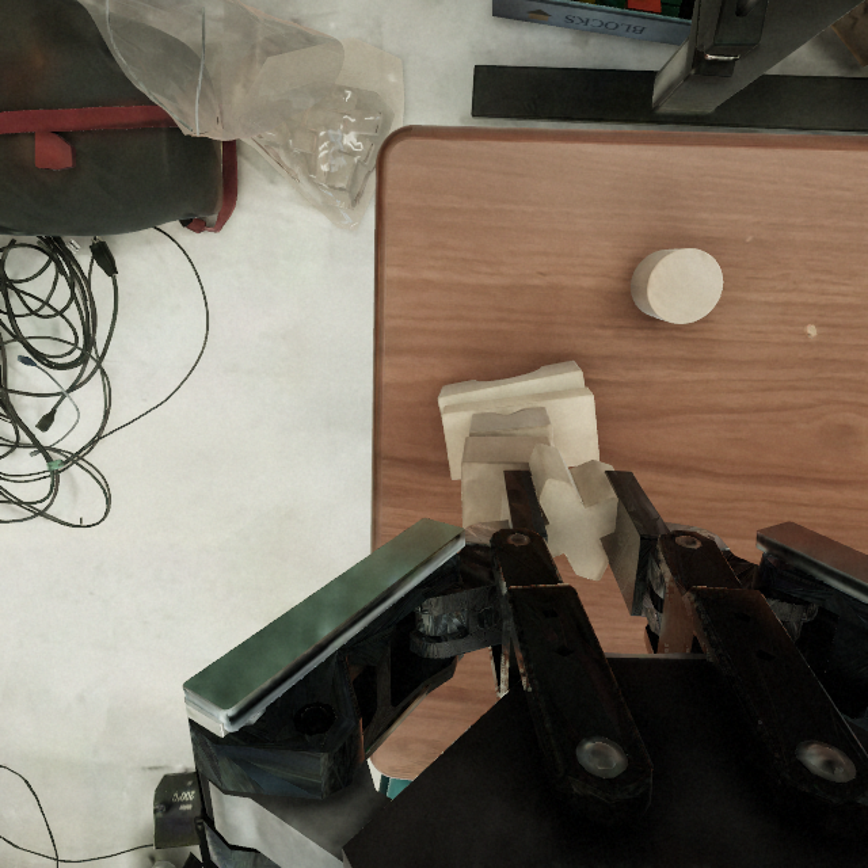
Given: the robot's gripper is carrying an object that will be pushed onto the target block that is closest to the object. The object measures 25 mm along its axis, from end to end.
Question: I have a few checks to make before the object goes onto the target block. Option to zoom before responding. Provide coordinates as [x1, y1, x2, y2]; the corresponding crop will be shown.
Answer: [320, 300, 680, 660]
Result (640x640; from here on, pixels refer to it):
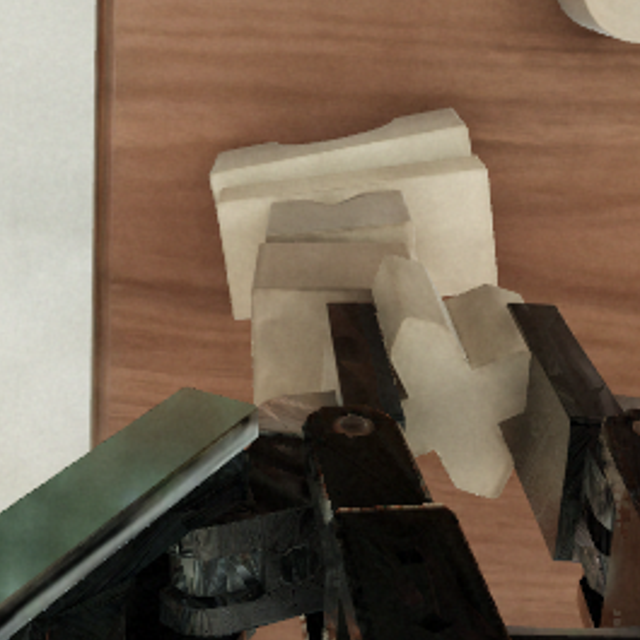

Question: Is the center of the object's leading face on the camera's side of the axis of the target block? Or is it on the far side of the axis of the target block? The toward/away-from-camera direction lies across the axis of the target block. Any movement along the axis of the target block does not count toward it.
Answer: camera's side

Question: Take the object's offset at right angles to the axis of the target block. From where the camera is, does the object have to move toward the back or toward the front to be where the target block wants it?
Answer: back

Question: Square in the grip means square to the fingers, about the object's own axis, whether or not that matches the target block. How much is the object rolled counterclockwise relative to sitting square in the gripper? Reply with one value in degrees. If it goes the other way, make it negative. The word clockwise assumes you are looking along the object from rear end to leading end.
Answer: -18

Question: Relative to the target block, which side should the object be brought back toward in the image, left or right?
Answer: Left

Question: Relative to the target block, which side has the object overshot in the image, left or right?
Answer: Right

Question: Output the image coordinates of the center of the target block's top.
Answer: x=335, y=366

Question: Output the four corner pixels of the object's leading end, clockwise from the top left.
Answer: x=385, y=251, x=523, y=294, x=466, y=417, x=334, y=377

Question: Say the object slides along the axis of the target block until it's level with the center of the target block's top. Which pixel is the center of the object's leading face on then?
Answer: x=422, y=321

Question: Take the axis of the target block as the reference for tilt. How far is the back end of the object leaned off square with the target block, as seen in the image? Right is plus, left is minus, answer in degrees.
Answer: 2°

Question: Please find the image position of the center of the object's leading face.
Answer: x=427, y=336

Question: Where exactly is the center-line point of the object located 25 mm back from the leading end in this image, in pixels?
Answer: x=453, y=410

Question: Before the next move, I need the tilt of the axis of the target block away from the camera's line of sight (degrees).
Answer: 22°

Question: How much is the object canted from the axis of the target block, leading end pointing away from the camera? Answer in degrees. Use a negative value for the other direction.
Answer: -5

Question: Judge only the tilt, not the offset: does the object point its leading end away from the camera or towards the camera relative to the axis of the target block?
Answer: towards

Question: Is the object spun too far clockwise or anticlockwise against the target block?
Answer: clockwise
